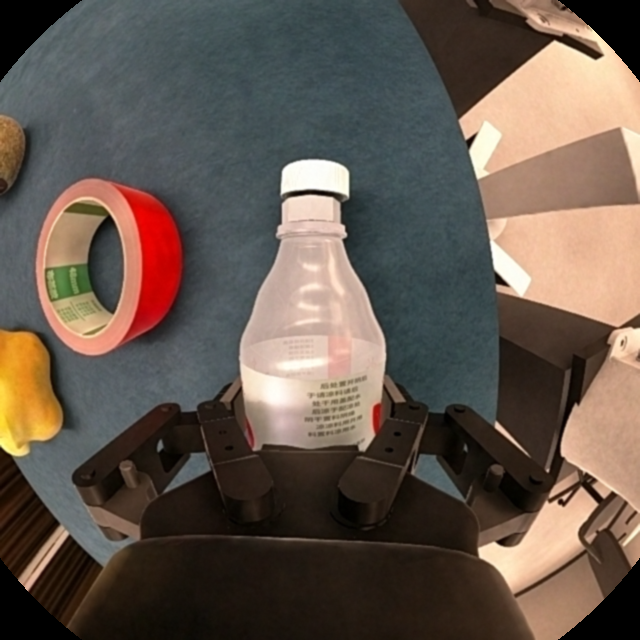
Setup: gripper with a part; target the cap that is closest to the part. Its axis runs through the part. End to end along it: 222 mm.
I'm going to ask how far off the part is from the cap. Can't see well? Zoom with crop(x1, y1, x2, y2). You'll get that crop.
crop(200, 170, 420, 390)
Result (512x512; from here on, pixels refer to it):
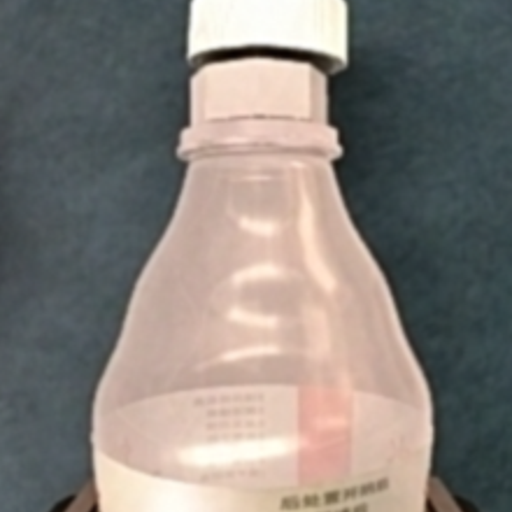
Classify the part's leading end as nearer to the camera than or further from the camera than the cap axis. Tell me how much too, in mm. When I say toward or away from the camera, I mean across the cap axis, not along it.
Hard to tell from this view: somewhere between 10 mm nearer and 0 mm. I'd look again from closer, or from another side.
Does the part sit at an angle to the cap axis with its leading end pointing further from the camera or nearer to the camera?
Further
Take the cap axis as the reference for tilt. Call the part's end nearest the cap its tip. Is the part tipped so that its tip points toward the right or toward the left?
Its tip points toward the left.
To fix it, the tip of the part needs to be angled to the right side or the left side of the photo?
It needs to be angled to the right side.
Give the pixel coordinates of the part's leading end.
(258, 76)
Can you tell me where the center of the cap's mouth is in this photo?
(267, 63)
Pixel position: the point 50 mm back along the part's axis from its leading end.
(260, 327)
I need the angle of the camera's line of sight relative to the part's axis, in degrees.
75°
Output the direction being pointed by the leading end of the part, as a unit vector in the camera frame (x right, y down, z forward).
[-0.01, -0.99, -0.17]
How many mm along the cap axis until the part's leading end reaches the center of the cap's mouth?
3 mm
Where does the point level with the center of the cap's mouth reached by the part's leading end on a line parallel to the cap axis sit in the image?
(259, 60)
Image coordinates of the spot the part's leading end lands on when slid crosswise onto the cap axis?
(266, 78)
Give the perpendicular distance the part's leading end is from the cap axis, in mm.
3 mm
